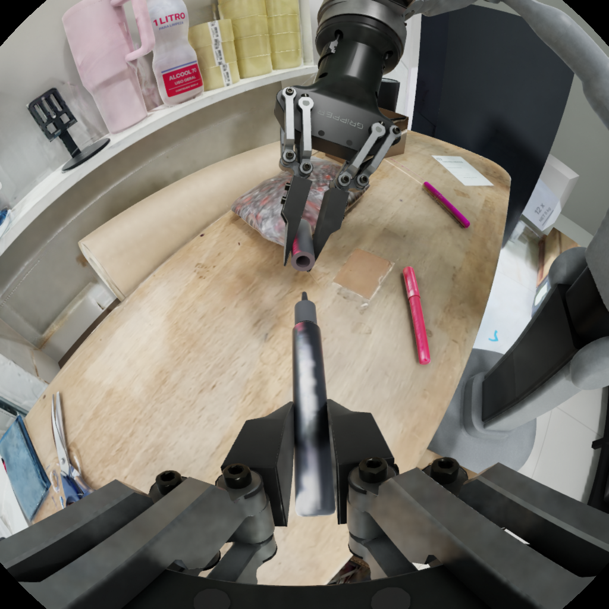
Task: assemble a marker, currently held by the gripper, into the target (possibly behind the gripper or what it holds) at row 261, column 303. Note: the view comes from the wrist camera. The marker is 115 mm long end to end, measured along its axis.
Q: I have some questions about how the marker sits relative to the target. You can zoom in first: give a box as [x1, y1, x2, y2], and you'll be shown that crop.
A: [270, 240, 380, 350]
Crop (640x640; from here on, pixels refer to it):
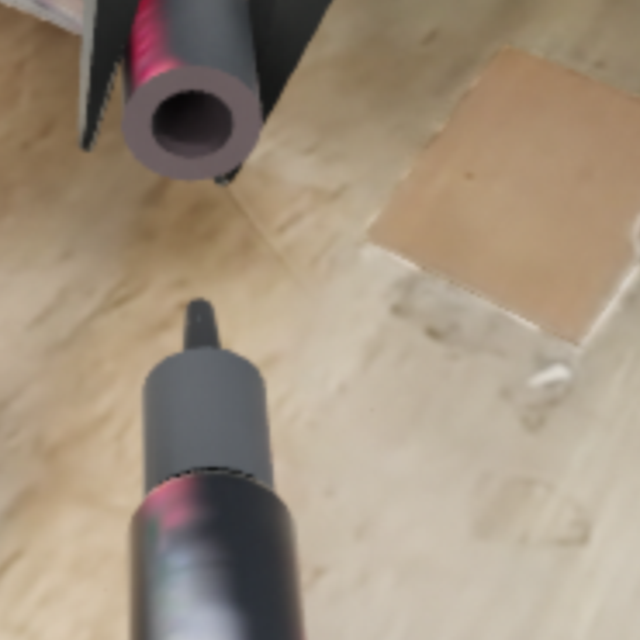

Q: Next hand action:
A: Move the marker 4.5 mm toward the camera. Then guide it straight in.
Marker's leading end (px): (199, 307)
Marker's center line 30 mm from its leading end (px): (211, 536)
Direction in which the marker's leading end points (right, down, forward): [-0.03, -0.68, 0.73]
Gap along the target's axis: 25.1 mm
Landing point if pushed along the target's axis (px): (191, 158)
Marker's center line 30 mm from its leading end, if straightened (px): (212, 538)
